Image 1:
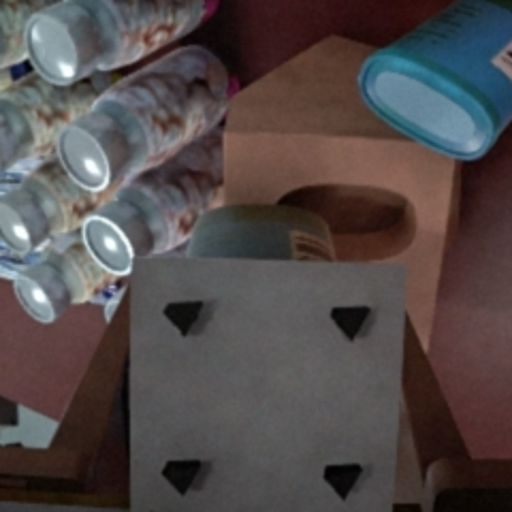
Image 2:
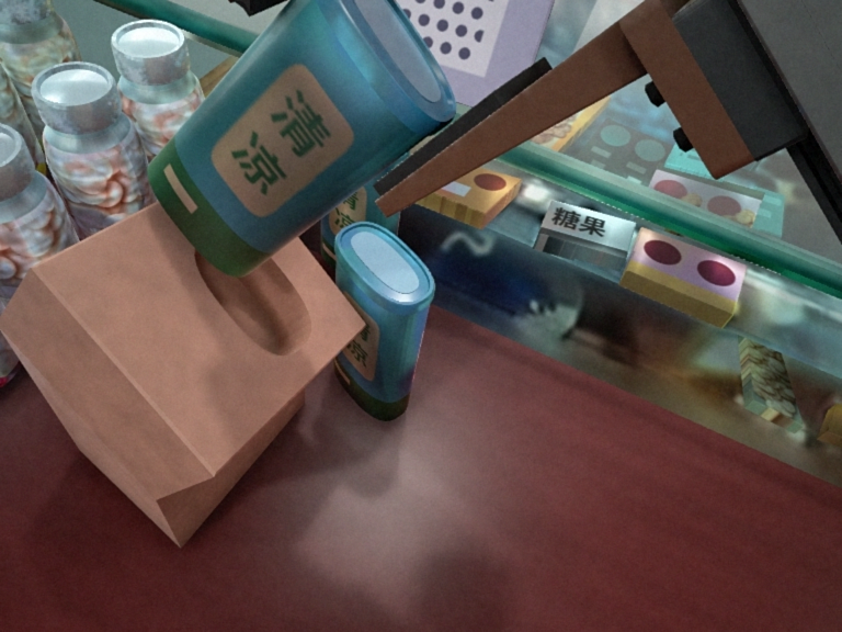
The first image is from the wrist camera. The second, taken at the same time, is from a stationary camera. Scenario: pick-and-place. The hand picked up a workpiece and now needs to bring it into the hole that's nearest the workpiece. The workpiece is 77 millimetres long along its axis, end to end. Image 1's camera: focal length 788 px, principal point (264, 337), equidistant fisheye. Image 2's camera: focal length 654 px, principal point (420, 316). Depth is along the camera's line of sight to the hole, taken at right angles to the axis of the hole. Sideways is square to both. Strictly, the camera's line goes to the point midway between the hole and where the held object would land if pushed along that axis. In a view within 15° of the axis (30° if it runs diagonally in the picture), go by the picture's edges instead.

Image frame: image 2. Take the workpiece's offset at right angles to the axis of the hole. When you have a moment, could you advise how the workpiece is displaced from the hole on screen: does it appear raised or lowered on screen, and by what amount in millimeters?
Raised, 24.4 mm

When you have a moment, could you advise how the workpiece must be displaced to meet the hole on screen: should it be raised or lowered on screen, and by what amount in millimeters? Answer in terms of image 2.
Lowered, 24.4 mm
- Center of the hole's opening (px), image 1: (345, 223)
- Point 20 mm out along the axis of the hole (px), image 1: (350, 253)
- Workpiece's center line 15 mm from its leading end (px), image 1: (260, 258)
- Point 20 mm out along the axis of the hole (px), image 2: (290, 263)
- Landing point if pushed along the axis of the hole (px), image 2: (195, 227)
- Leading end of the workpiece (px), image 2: (206, 215)
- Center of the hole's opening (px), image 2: (255, 290)
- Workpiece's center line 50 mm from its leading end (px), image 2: (315, 112)
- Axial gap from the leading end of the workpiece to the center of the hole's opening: 7.5 mm
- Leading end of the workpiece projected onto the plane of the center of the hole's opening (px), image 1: (261, 228)
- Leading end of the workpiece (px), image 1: (260, 239)

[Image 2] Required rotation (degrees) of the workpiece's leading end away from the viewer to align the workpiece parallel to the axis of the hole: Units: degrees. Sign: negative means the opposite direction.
+5
